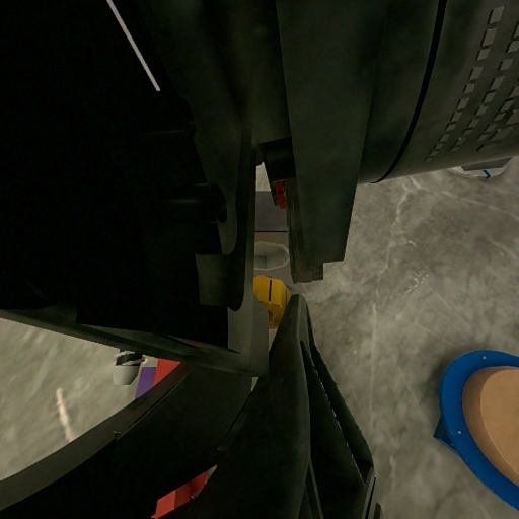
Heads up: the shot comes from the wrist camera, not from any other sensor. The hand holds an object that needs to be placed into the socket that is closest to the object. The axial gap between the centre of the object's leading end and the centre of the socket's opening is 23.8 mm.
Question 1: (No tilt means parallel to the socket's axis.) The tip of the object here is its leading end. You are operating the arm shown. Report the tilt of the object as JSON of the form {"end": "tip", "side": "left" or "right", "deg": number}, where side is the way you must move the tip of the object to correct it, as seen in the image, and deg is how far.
{"end": "tip", "side": "left", "deg": 4.6}

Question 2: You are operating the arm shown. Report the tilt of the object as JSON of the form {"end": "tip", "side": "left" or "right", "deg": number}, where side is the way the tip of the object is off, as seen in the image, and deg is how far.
{"end": "tip", "side": "right", "deg": 4.6}

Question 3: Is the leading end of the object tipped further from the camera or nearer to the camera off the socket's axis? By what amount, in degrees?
15.3° further

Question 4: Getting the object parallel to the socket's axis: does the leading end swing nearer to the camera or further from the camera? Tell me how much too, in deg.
15.3° nearer
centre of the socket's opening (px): (263, 257)
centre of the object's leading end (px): (263, 291)
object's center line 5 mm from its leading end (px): (263, 298)
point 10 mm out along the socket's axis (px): (263, 271)
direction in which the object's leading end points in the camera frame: [0.09, -0.71, 0.69]
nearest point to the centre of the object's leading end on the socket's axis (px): (263, 291)
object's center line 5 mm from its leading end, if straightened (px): (263, 299)
